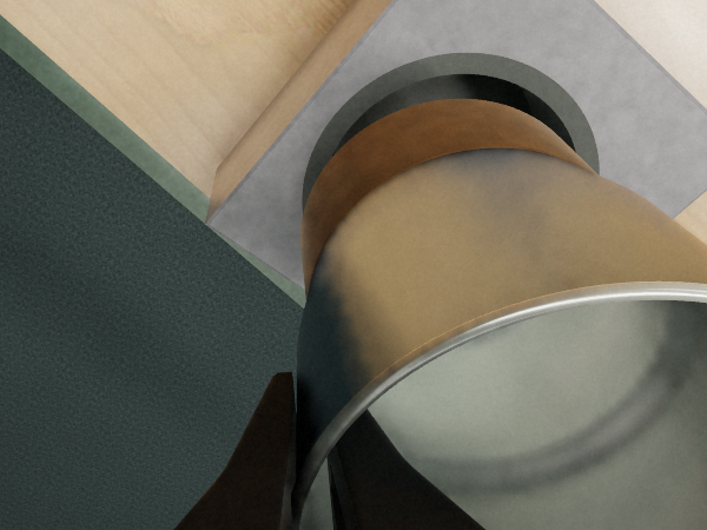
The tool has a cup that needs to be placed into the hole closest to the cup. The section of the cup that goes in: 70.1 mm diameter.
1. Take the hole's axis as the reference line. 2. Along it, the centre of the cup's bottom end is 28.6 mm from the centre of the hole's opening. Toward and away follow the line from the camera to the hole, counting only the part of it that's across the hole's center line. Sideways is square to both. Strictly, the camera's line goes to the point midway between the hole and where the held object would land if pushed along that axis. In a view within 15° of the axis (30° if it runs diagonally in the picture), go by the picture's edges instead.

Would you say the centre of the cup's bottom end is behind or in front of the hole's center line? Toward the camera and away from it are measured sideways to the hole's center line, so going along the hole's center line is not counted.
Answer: In front
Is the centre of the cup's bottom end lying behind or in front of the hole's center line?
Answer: In front
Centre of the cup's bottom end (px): (443, 235)
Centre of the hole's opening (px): (449, 199)
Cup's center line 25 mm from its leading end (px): (470, 293)
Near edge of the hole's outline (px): (394, 91)
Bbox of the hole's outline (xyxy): [322, 74, 578, 305]
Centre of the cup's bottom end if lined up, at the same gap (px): (477, 249)
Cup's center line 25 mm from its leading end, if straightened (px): (470, 292)
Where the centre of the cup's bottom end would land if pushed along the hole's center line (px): (419, 186)
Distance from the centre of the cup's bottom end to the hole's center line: 10 mm
